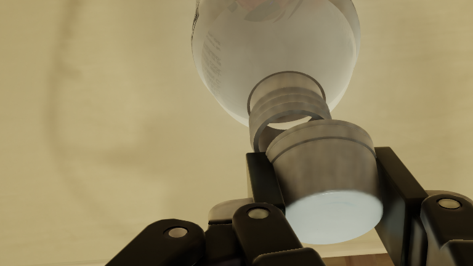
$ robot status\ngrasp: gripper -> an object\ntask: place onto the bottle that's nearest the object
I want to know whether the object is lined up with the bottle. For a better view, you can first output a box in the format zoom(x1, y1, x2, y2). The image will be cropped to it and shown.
zoom(210, 50, 410, 250)
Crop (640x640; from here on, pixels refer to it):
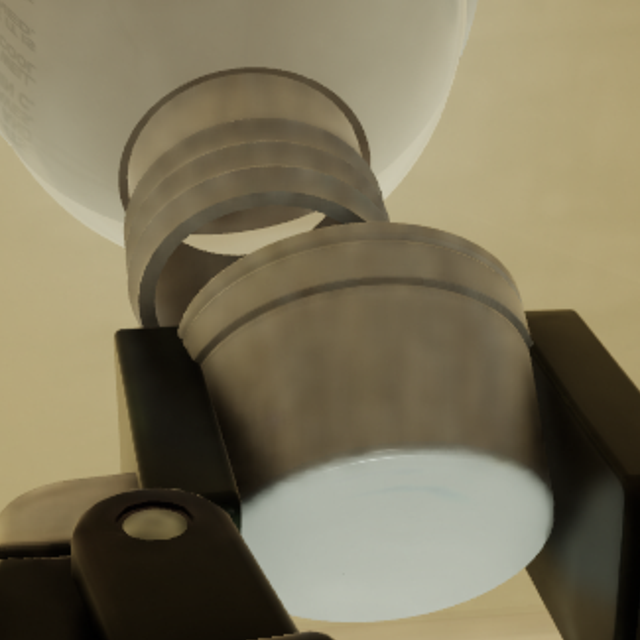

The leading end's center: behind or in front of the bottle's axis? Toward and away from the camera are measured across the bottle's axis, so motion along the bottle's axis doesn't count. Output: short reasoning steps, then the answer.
Leading end at (346, 332), bottle at (266, 297)
Gap along the axis ≈ 5.1 mm
Pushed straight on, it lands at (339, 299)
Its miss has a component of 16.7 px away from the viewer
Scale that way ≈ 7.97 px/mm
Offset = 16.7 / 7.97 = 2.1 mm
Answer: behind

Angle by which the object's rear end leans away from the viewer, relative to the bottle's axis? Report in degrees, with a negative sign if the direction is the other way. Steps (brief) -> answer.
Leading end at (346, 332)
20 mm back along its center line: (380, 513)
If it were straight, that would be at (381, 480)
The difference has a component of 37.3 px away from the viewer
At about 8.1 px/mm, that's 37.3 / 8.1 = 4.6 mm
Its rear end leans asin(4.6 / 20) = 13° that way, so its leading end points toward the viewer
Answer: 13

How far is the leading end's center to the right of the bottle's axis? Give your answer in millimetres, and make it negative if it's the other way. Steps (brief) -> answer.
Leading end at (346, 332), bottle at (266, 297)
Gap along the axis ≈ 5.1 mm
Pushed straight on, it lands at (339, 299)
Its miss has a component of 70.5 px to the right
Scale that way ≈ 10.34 px/mm
Offset = 70.5 / 10.34 = 6.8 mm
Answer: 6.8
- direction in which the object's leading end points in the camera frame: [-0.05, -0.77, 0.63]
